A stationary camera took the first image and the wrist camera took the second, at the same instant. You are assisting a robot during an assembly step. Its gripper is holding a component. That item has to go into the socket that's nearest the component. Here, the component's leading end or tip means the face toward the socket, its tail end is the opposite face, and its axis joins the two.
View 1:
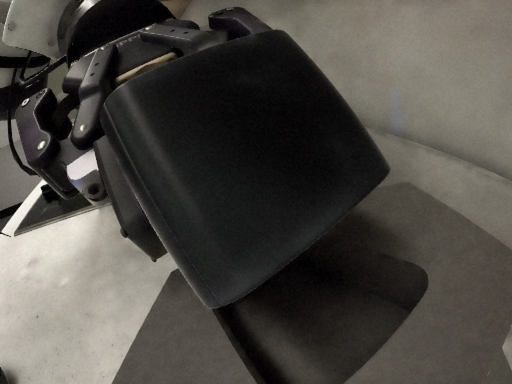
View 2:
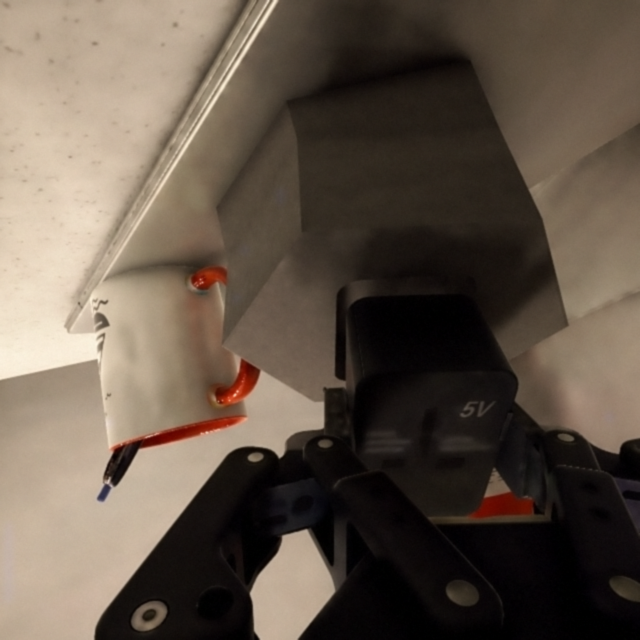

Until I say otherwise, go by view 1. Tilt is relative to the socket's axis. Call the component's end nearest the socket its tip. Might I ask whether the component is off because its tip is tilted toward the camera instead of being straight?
Yes
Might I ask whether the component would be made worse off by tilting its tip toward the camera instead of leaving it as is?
Yes
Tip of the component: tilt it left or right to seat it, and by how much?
Left by 8.2°
